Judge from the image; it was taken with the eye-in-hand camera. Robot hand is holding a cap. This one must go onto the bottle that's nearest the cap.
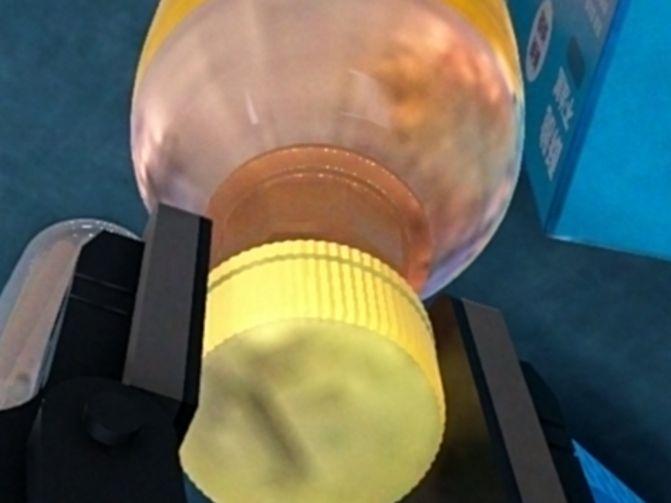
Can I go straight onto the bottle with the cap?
No. Swing the cap's back end 5 degrees to the left, pivoting on its leading end. Move the cap 3.5 mm away from the viewer. Then push it straight on.
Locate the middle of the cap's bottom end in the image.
(301, 351)
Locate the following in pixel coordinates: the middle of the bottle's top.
(310, 301)
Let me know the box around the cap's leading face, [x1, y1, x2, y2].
[171, 239, 433, 454]
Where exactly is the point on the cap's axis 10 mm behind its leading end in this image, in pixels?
(305, 406)
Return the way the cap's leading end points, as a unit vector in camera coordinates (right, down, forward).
[0.03, -0.41, 0.91]
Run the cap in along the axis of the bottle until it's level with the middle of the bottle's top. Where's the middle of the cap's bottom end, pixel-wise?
(305, 278)
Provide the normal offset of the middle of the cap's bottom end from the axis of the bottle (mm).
3.6 mm
